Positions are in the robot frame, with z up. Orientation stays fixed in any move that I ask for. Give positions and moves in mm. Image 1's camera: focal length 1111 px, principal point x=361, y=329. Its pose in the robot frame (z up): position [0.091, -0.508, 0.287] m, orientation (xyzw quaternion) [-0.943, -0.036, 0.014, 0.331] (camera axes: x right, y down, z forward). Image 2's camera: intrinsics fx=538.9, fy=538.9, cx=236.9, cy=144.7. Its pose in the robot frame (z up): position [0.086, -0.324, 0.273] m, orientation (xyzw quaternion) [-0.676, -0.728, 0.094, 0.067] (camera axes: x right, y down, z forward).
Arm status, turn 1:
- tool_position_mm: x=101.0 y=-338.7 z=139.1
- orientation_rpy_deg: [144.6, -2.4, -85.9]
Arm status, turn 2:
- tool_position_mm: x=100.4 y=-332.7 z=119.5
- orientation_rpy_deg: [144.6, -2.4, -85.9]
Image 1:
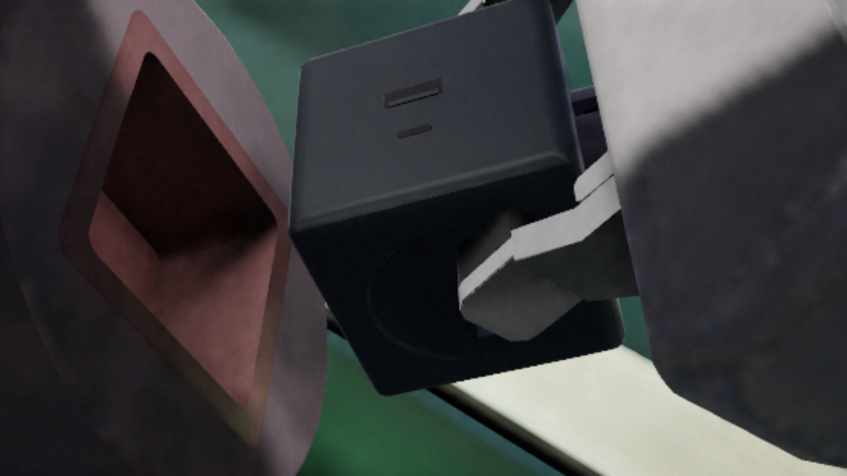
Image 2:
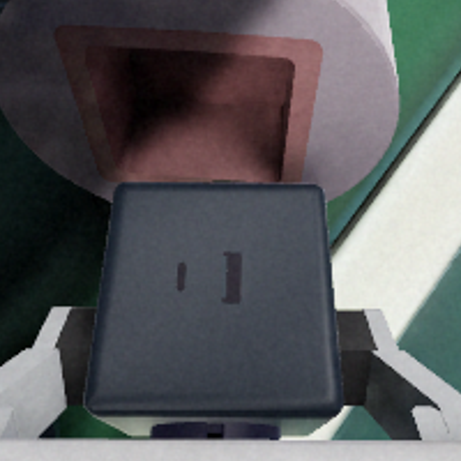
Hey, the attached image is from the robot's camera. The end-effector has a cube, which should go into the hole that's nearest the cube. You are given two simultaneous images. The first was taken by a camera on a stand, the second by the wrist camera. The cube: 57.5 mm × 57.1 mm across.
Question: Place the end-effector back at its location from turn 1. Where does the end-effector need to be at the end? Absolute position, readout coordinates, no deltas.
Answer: x=101.0 y=-338.7 z=139.1
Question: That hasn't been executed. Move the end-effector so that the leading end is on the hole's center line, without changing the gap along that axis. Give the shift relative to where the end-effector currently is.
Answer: x=-9.1 y=-10.4 z=18.9
